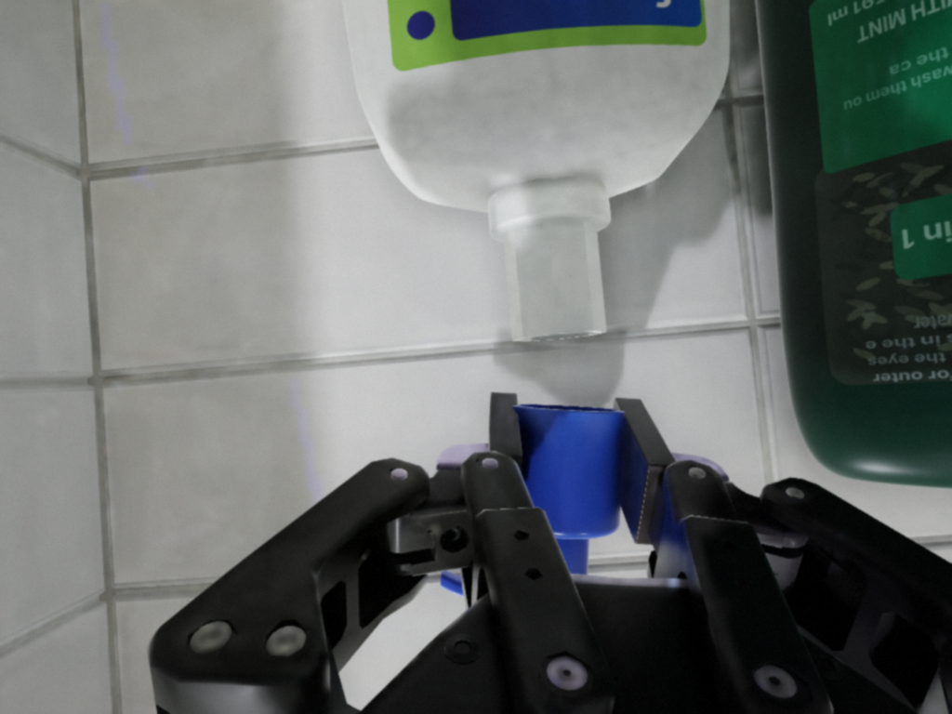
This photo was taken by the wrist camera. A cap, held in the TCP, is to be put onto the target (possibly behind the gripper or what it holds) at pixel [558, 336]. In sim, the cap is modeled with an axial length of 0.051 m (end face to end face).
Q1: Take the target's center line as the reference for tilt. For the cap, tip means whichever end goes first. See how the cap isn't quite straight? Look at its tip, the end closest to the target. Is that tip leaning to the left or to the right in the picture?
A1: Right
